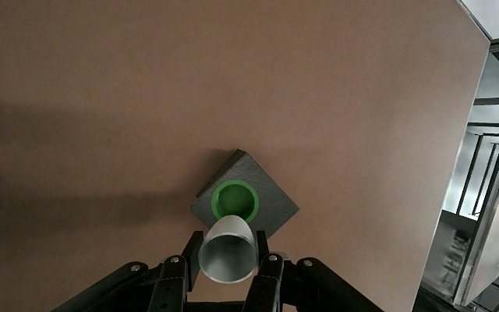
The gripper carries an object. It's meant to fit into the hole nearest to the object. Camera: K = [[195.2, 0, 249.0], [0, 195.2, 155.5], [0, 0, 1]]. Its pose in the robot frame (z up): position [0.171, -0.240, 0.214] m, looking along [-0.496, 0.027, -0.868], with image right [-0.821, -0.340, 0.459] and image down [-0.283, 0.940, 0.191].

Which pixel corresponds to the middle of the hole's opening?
[235, 203]

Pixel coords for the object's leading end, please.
[231, 228]

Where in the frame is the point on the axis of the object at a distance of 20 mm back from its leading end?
[230, 243]

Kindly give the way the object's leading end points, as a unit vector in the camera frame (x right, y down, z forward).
[-0.02, -0.24, 0.97]

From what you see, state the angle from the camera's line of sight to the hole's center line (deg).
16°

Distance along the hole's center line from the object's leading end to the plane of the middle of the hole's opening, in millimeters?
Unclear from this far: roughly 28 to 51 mm. A closer look would settle it.

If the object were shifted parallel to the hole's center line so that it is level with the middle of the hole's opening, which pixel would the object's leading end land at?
[234, 214]

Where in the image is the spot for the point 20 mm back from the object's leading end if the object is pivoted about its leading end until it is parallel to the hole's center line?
[229, 238]

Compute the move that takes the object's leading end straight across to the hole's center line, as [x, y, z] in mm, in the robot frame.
[2.7, -11.8, -1.4]

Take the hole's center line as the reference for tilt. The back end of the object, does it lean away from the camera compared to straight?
Yes

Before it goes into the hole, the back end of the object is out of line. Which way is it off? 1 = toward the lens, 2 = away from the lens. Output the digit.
2

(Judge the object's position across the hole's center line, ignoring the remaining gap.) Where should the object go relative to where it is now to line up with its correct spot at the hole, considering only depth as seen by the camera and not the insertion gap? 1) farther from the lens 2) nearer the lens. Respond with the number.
2

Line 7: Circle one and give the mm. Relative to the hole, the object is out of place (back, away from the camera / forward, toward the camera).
Back, away from the camera, 12.1 mm

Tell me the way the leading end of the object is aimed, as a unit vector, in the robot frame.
[-0.40, -0.19, -0.90]
